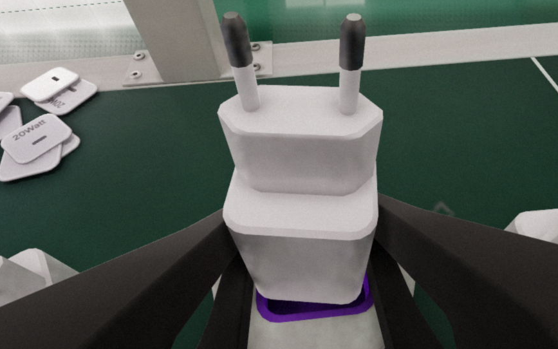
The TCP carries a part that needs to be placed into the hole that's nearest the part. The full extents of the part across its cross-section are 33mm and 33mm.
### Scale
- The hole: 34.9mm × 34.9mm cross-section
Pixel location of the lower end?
(311, 250)
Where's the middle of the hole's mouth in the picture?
(312, 257)
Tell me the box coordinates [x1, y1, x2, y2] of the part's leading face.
[252, 205, 361, 306]
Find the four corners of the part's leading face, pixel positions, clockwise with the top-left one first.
(269, 205), (361, 210), (361, 306), (252, 298)
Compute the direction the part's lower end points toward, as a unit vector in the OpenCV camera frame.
[0.02, 0.63, 0.78]
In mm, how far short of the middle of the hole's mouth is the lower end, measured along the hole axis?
6.8 mm
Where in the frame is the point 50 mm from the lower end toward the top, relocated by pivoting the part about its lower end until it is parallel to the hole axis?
(301, 157)
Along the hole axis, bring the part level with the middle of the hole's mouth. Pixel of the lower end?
(311, 258)
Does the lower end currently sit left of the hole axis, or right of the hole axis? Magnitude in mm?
Left, 0.4 mm
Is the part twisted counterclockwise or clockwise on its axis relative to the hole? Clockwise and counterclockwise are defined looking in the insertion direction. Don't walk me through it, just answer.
Clockwise
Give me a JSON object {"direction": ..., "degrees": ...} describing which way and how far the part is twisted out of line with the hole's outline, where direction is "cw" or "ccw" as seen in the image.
{"direction": "cw", "degrees": 10}
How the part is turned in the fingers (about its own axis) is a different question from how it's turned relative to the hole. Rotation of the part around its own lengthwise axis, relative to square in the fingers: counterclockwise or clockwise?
Clockwise
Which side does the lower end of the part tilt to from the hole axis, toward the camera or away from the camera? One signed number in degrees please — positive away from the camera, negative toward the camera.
-2
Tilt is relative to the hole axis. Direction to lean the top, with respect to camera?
Toward the camera.
